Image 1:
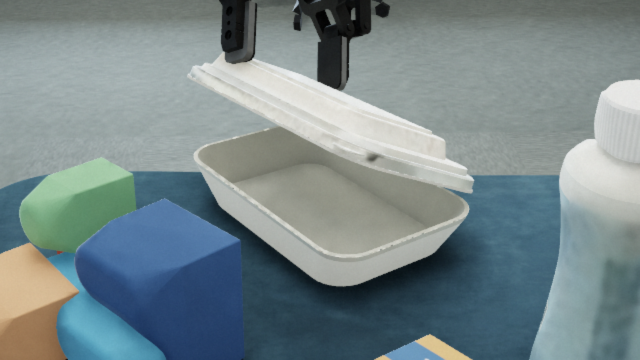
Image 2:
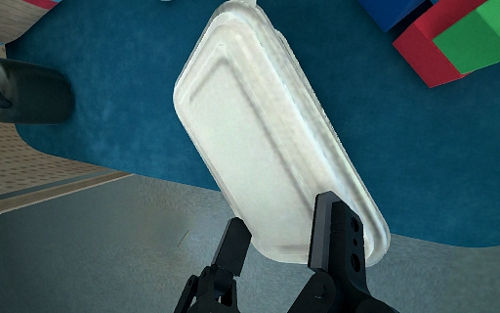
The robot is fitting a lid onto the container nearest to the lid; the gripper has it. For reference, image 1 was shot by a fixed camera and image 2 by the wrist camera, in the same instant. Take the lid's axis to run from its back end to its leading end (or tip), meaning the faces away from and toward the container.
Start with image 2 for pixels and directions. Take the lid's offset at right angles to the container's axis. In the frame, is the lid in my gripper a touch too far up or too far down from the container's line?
down
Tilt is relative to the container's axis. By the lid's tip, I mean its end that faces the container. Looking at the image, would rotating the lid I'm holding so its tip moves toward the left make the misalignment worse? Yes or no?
No
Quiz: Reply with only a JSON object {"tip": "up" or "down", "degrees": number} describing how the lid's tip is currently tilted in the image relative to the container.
{"tip": "up", "degrees": 14}
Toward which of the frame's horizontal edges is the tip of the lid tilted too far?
Toward the top edge
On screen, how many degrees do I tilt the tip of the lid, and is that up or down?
14°, down
